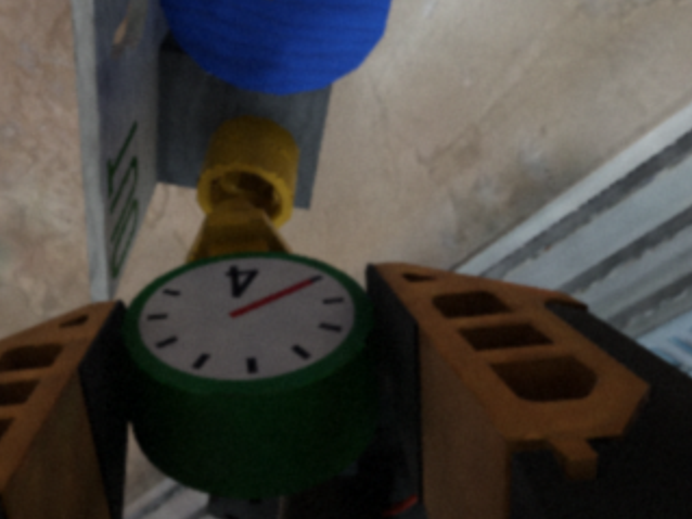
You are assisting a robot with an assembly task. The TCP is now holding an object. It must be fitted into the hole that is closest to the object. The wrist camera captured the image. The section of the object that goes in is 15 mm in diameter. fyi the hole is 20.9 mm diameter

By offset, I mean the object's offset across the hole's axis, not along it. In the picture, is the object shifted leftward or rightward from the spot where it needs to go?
It's shifted leftward.
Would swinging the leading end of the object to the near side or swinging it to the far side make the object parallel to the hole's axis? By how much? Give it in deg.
Near side, 25 degrees
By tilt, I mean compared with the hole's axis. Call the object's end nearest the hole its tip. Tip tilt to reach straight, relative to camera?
25° toward the camera.
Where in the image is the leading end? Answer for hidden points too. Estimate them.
(234, 220)
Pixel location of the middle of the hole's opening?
(244, 200)
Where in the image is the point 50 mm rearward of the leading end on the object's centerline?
(245, 318)
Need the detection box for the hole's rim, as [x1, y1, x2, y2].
[208, 172, 280, 227]
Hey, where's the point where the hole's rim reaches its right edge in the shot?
(280, 209)
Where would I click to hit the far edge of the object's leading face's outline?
(231, 244)
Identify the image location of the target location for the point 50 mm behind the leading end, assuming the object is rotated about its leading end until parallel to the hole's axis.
(198, 389)
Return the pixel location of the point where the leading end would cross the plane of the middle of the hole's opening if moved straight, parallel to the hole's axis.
(238, 200)
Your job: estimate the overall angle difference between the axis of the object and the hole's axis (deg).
26 degrees
